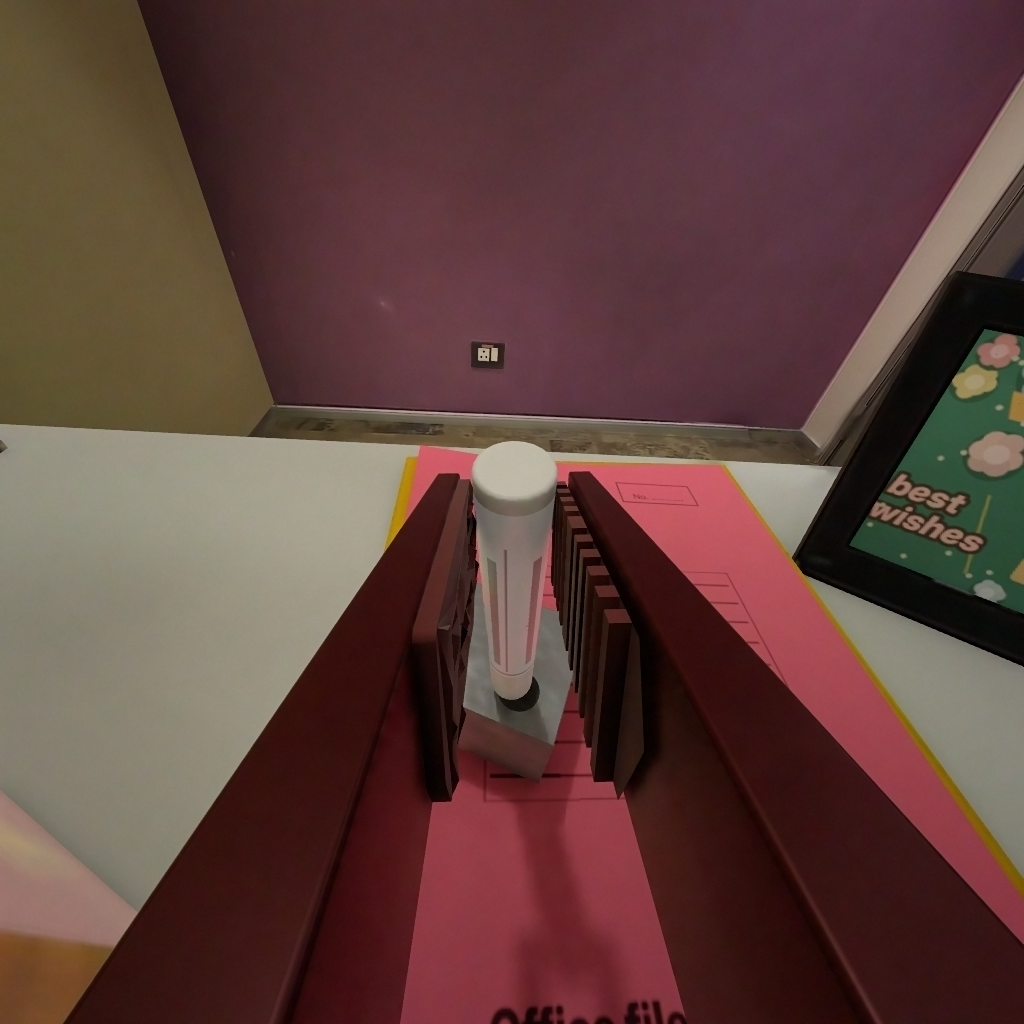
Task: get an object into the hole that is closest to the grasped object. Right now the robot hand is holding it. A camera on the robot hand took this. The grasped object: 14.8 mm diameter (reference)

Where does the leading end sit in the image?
[511, 679]
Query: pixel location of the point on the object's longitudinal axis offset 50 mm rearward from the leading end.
[512, 617]
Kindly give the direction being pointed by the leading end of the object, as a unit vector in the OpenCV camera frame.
[-0.01, 0.64, 0.77]
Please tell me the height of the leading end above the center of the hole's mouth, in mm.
4.5 mm
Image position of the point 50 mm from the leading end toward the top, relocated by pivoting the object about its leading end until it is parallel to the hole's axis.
[525, 596]
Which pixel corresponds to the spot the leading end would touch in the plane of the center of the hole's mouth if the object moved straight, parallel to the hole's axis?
[510, 684]
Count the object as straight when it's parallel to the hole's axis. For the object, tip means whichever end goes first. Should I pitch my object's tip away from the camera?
No.
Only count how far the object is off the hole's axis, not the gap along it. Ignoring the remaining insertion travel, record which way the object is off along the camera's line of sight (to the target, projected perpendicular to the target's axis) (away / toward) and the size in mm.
Away, 1.2 mm
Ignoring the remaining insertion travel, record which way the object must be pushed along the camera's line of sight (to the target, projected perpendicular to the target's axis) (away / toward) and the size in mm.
Toward, 1.2 mm
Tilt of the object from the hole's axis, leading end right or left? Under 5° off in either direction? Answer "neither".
neither
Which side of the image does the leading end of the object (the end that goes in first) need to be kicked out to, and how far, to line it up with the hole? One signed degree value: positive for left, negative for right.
3°
